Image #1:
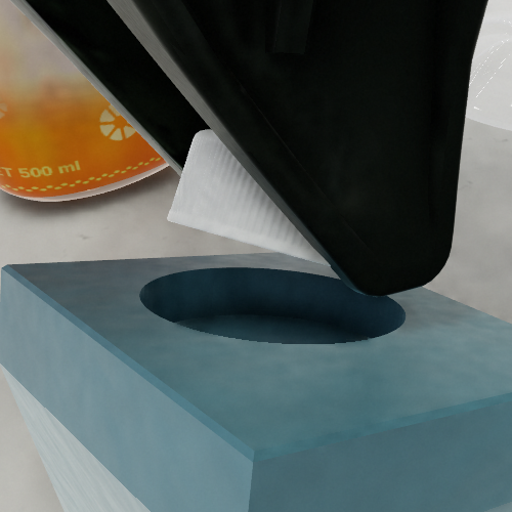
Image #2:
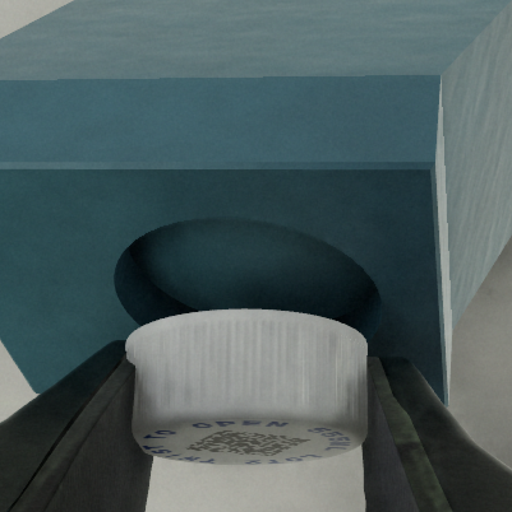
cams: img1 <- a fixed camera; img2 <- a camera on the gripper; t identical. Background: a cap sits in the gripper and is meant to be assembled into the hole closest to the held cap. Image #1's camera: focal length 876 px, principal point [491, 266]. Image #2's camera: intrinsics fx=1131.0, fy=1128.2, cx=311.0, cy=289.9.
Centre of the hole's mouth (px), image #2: [247, 301]
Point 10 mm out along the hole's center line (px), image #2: [236, 367]
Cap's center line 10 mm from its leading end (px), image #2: [246, 424]
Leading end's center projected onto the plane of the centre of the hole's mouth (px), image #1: [277, 299]
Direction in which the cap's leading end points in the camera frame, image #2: [-0.01, -0.94, 0.34]
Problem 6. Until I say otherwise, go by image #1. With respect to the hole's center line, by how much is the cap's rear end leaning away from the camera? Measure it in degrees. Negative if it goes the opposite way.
+13
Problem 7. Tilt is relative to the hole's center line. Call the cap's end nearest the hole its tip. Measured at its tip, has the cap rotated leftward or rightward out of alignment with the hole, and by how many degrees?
Leftward, 10°
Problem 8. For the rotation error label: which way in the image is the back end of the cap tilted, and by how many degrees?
Right, 10°
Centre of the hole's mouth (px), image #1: [277, 301]
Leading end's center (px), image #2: [247, 346]
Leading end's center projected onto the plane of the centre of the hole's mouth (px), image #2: [254, 303]
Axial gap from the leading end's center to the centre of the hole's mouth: 0.0066 m
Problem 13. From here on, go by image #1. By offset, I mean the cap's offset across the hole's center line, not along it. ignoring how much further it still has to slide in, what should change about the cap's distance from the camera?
make it closer
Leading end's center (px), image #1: [281, 252]
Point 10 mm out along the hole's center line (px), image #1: [285, 229]
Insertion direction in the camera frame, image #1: [-0.15, 0.97, 0.21]
